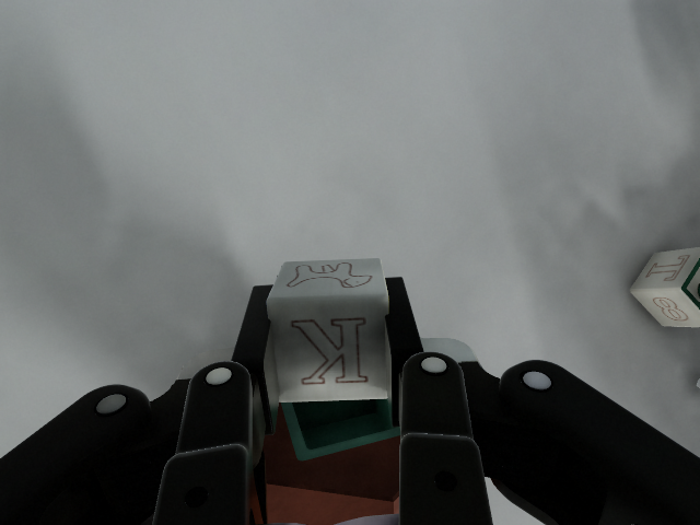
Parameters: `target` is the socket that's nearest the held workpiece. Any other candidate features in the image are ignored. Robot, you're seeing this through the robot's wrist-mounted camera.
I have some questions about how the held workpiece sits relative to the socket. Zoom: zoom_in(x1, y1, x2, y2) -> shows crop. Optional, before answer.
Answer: zoom_in(210, 245, 490, 525)
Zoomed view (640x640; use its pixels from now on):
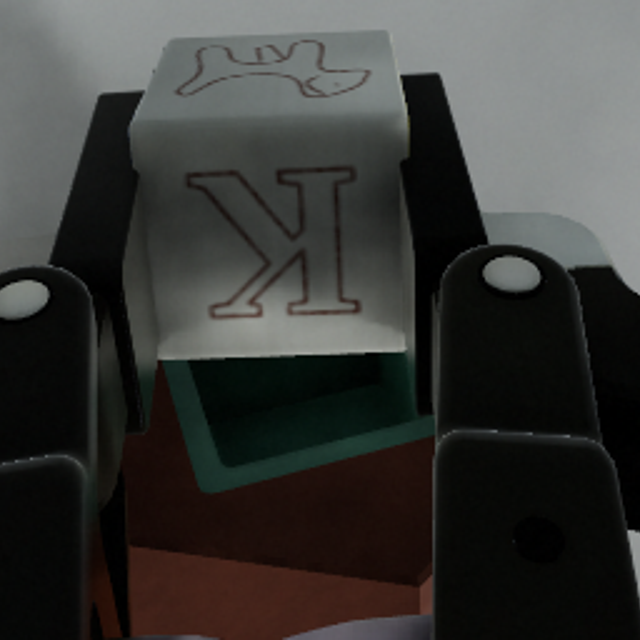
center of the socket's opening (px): [309, 365]
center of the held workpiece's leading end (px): [286, 289]
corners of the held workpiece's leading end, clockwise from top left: [184, 235], [396, 227], [414, 356], [151, 365]
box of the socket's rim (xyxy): [176, 283, 462, 470]
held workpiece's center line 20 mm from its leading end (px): [278, 147]
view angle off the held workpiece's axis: 58°
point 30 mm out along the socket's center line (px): [298, 165]
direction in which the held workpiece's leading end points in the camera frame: [0.04, 0.95, 0.32]
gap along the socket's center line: 13.7 mm
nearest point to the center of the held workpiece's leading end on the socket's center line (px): [304, 277]
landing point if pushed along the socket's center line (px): [292, 378]
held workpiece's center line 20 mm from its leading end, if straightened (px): [278, 148]
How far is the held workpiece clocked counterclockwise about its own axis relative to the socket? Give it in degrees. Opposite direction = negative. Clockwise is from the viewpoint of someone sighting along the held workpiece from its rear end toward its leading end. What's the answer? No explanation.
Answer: -18
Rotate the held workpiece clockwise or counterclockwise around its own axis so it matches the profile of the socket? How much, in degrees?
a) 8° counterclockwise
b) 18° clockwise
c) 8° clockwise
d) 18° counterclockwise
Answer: d
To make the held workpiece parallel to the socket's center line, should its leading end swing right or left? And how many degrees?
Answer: 0°
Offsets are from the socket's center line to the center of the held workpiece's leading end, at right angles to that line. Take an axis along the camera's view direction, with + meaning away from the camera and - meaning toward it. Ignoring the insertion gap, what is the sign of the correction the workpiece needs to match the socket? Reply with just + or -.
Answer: +
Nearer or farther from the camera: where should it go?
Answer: farther
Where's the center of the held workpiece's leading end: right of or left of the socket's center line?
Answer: left
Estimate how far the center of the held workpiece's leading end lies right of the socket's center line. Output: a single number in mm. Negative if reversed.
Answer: -2.4
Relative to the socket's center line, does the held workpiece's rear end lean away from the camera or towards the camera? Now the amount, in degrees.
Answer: 1° away
